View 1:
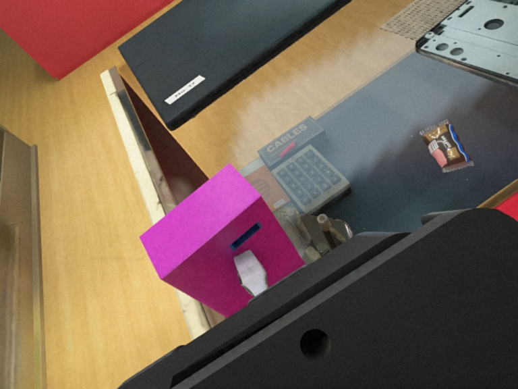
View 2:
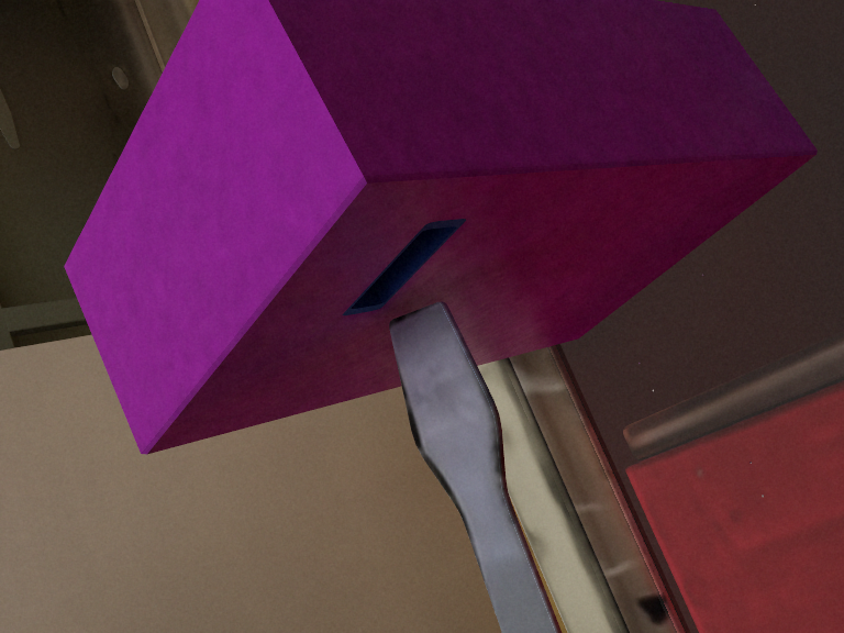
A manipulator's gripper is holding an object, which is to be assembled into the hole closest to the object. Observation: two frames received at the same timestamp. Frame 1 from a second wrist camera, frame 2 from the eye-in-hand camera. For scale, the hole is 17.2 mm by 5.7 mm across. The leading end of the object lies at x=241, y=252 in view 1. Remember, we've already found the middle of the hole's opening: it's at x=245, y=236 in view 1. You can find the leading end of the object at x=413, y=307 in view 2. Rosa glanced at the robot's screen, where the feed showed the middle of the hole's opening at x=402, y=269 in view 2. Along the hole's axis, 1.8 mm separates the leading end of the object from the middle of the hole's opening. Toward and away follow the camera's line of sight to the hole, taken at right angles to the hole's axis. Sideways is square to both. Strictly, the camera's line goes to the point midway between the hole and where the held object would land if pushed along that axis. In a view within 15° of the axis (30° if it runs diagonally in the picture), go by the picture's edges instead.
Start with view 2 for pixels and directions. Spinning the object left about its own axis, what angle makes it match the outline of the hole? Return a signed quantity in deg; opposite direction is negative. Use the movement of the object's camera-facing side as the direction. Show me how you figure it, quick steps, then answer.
Across its leading end, its midline runs from x=388, y=322 to x=439, y=291
Matched to the hole, that would run from x=391, y=322 to x=436, y=292
So it's rolled about 7° right
Final answer: 7

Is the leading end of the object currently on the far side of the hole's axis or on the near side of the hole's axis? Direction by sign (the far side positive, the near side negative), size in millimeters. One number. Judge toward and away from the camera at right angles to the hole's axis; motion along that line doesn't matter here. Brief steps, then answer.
View 2: leading end at x=413, y=307, hole at x=402, y=269
View 1: leading end at x=241, y=252, hole at x=245, y=236
Let g be the gap along the axis, d the offset away from view 2's camera, and s the offset to the right in view 2
s ≈ -1.0 mm
In view 2 it looks 5.0 mm out along the axis: 0.94 g + 0.34 d = 5.0
In view 1 it looks -7.5 mm across the axis (right is positive): -0.68 d + 0.73 s = -7.5
Solving: g = 1.7 mm, d = 10.0 mm
Final answer: 10.0

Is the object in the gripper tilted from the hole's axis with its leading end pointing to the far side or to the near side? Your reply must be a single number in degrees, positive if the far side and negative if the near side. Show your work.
If it were straight, the object would be seen about 72° from end-on
It's seen about 77° from end-on
Its tail end leans 77 - 72 = 5° to the far side, so its leading end points to the near side
Final answer: -5

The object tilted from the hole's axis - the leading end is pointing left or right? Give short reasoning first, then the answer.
Leading end at x=413, y=307
30 mm back along its center line: x=495, y=531
If it were straight, that would be at x=524, y=517
The difference has a component of 32.7 px left
At about 8.24 px/mm, that's 32.7 / 8.24 = 4.0 mm
Its tail end leans asin(4.0 / 30) = 8° that way, so its leading end points right
Final answer: right

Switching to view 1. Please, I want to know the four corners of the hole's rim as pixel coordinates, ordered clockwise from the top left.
x=231, y=244, x=256, y=223, x=260, y=227, x=235, y=249

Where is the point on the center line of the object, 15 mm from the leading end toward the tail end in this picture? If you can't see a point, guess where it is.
x=252, y=274

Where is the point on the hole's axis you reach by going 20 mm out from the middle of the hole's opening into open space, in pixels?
x=267, y=262

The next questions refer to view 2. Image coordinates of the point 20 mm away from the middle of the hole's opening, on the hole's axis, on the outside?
x=480, y=415

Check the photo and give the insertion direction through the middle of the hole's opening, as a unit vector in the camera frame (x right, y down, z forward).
[-0.45, -0.84, 0.29]

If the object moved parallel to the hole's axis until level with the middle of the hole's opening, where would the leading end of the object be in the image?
x=407, y=296

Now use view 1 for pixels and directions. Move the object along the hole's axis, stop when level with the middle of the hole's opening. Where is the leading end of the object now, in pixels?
x=239, y=250

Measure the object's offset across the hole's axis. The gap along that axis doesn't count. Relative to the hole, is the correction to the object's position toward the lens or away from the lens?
Toward the lens

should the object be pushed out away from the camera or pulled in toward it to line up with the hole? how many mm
pulled in toward the camera, 6.7 mm
